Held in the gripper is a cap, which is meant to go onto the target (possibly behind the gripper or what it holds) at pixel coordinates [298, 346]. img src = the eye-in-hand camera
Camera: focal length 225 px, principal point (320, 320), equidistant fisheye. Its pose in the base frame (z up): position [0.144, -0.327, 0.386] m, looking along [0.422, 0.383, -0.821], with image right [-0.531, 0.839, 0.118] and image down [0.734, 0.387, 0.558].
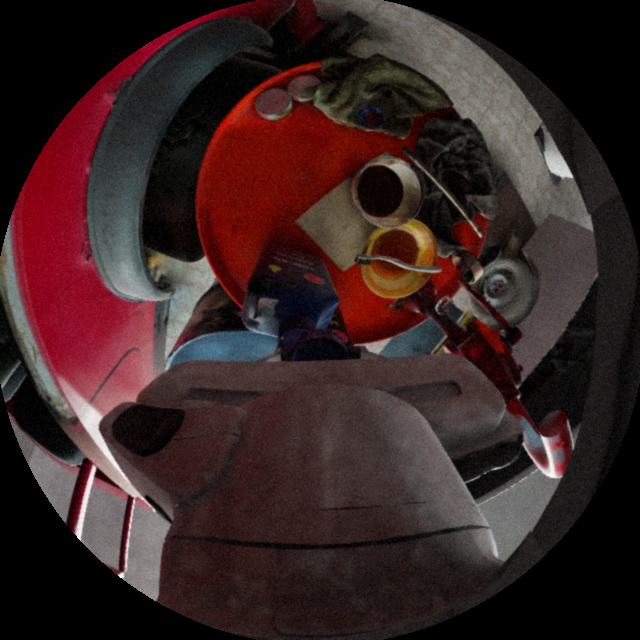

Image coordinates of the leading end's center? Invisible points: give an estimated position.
(320, 355)
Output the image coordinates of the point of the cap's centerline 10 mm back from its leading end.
(320, 359)
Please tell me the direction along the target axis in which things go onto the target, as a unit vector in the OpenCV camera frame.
[-0.12, -0.56, 0.82]
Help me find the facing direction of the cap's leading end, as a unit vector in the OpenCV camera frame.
[-0.01, -0.16, 0.99]
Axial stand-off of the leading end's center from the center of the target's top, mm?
22 mm
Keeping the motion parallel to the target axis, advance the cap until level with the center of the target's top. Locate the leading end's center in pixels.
(318, 339)
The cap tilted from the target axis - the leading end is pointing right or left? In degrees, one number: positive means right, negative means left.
+4.3
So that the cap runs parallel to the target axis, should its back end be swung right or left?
right
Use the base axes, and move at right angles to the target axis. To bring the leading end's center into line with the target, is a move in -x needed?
no
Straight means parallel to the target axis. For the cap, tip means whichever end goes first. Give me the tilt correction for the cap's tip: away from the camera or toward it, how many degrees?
Toward the camera, 25.3°
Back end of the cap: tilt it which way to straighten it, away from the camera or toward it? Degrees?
Away from the camera, 25.3°
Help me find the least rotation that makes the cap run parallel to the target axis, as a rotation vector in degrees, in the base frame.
[-18, 18, 0]
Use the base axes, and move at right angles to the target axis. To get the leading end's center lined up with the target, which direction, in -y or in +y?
-y
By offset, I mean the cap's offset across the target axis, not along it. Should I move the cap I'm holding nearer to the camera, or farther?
I should move it farther.
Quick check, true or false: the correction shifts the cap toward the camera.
False
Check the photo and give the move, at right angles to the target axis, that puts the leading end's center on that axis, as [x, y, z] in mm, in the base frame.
[15.8, -12.0, 0.0]
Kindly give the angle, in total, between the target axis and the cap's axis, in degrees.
25.7 degrees
